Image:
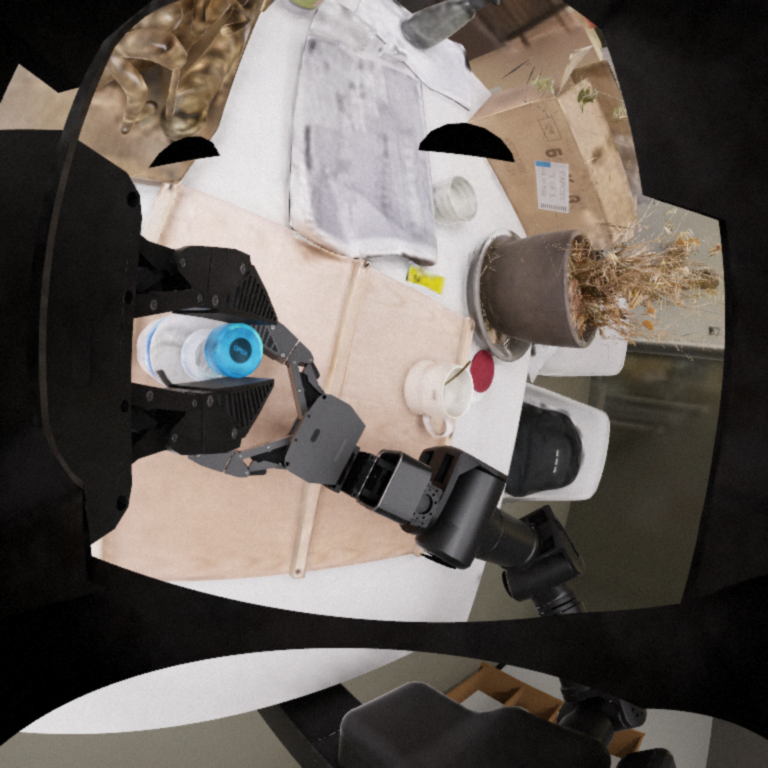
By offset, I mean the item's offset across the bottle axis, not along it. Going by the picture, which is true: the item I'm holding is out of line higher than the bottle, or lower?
higher
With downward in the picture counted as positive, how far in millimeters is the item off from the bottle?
-5 mm
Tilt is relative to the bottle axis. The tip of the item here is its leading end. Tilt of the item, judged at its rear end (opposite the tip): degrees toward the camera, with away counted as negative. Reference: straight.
-6°
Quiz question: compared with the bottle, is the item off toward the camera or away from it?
Away from it
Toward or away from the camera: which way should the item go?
Toward the camera
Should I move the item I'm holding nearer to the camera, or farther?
I should move it nearer.
